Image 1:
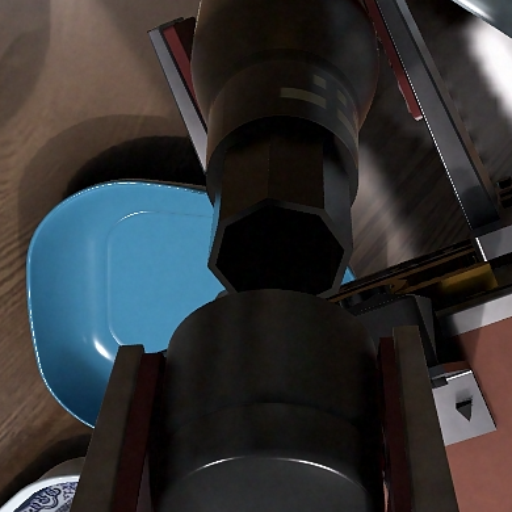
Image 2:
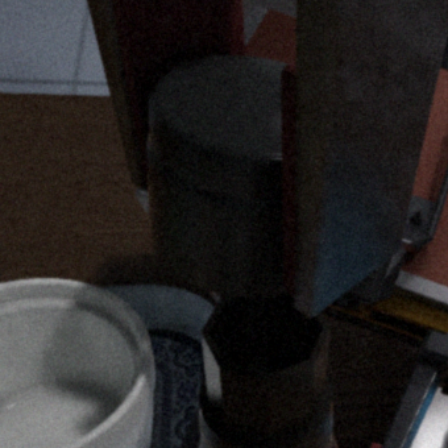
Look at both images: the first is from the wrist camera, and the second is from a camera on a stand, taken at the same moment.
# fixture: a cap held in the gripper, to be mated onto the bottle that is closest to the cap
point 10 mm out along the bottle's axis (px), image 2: (266, 298)
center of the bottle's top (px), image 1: (279, 257)
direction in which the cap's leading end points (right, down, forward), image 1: [0.01, -0.67, 0.74]
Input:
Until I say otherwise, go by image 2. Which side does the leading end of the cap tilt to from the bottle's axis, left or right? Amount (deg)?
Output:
5° left
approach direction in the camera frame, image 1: [0.02, -0.59, 0.81]
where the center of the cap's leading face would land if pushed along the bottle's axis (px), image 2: (251, 342)
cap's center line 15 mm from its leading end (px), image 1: (270, 446)
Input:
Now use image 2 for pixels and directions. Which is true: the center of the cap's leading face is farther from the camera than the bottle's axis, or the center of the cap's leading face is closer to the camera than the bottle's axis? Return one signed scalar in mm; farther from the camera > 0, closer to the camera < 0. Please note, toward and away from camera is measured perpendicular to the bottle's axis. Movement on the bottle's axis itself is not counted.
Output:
-3
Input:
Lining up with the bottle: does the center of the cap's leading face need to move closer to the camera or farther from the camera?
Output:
farther
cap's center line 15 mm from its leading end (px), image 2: (252, 164)
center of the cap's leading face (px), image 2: (247, 234)
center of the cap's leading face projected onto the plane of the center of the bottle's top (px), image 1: (275, 238)
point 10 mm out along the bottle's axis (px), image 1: (278, 294)
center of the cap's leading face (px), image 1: (271, 363)
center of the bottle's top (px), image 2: (266, 329)
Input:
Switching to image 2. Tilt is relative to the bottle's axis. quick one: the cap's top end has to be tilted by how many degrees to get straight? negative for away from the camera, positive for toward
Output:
+4°
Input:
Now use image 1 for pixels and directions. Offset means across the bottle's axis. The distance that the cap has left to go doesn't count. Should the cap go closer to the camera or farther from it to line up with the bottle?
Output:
Farther
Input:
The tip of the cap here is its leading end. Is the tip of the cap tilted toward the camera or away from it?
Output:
toward
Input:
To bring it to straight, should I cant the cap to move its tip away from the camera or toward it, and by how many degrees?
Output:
Tip away from the camera, 6°
